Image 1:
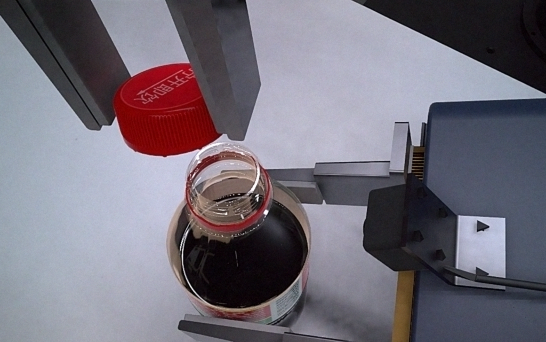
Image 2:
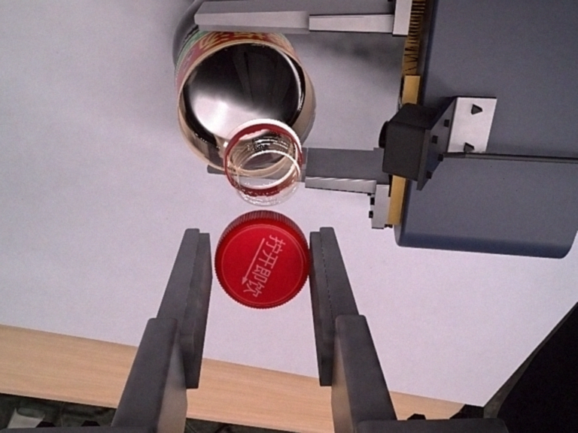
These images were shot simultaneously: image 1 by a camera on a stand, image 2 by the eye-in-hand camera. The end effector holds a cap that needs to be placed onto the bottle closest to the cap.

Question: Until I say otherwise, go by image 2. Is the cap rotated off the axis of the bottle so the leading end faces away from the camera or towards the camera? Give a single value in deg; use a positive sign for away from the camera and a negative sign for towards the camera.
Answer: 24
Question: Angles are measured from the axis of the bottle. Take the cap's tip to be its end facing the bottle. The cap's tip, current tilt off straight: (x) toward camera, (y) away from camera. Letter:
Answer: y
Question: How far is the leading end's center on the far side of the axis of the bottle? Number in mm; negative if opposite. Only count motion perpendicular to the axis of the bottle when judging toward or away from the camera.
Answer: 5
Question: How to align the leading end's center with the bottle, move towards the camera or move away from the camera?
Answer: Towards
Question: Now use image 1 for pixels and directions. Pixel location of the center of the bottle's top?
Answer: (223, 172)
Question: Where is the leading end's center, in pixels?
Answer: (177, 126)
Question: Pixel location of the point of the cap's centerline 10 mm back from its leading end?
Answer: (170, 94)
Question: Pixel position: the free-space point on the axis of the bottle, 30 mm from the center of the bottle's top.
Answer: (212, 122)
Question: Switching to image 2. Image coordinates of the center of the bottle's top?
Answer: (268, 179)
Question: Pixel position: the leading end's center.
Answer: (262, 254)
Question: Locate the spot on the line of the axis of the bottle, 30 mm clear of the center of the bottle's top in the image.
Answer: (282, 226)
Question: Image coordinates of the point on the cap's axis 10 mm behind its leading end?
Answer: (262, 263)
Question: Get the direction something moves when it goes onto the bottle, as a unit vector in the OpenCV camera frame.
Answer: [-0.19, -0.57, 0.80]
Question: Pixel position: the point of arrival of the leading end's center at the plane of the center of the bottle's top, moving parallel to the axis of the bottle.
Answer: (248, 195)
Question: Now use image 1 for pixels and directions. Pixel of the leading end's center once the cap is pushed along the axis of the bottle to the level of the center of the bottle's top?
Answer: (197, 185)
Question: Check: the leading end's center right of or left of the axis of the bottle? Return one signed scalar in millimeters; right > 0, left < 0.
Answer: -10
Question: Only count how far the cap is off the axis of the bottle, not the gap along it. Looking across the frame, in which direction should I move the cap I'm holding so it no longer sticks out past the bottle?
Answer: To the right.
